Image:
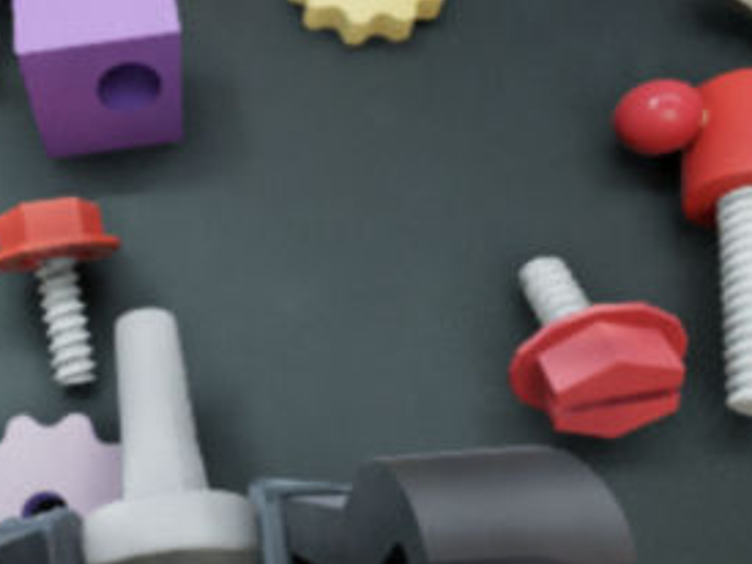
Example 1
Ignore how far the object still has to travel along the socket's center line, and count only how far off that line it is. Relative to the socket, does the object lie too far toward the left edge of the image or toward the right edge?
It lies too far toward the left edge.

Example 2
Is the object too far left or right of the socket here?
left

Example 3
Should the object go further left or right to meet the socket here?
right

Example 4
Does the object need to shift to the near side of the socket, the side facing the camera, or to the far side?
far

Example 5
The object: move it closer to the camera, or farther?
Farther

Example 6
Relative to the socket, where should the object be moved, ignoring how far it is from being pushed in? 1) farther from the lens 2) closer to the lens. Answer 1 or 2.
1

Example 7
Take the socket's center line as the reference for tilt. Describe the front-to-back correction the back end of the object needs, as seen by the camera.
Leaning away from the camera

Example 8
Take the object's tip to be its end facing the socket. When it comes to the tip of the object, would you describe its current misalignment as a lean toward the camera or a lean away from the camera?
Away

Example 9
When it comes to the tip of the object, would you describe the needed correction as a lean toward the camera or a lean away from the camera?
Toward
